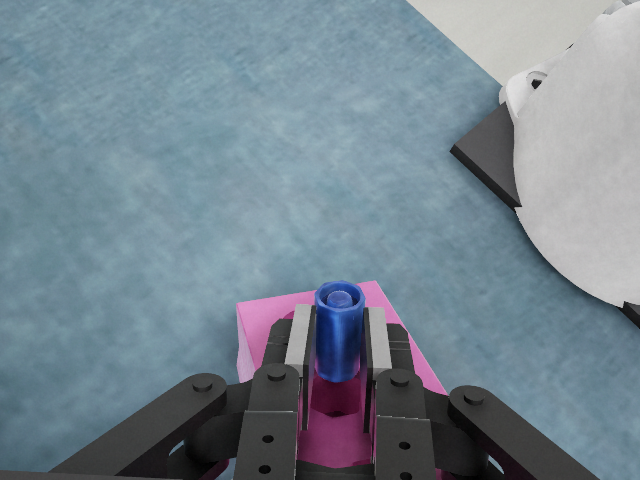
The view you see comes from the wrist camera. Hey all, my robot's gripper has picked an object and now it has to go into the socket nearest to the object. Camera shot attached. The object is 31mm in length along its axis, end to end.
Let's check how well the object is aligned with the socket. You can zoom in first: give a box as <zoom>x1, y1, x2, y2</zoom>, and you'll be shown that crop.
<zoom>220, 250, 410, 440</zoom>
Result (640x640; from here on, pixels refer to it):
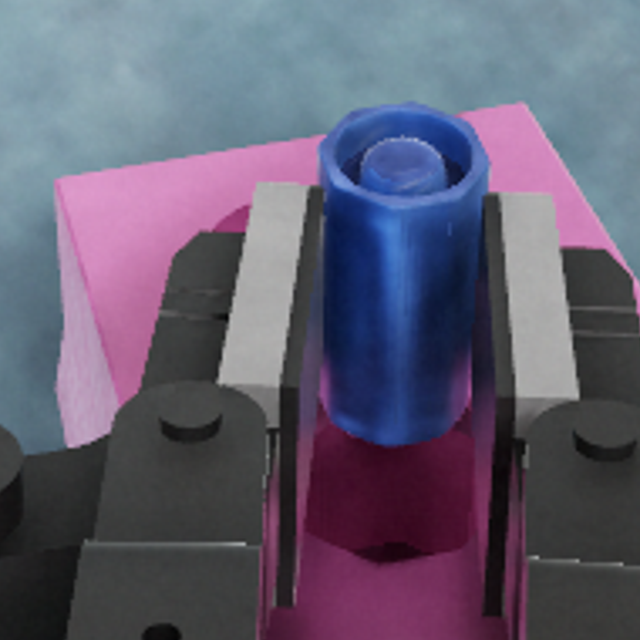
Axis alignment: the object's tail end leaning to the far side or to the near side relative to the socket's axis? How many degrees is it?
2° to the near side
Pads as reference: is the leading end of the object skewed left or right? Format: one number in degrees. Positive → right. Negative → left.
0
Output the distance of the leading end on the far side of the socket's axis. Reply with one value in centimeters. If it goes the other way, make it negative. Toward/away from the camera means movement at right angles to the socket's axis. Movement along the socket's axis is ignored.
1.15
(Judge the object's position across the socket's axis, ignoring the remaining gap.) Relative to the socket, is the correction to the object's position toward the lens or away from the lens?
Toward the lens
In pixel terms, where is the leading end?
(393, 392)
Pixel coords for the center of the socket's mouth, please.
(392, 484)
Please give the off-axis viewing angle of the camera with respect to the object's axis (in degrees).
46
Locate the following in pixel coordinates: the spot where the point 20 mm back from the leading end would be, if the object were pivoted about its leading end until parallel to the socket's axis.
(398, 238)
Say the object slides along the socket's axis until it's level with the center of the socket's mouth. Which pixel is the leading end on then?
(393, 403)
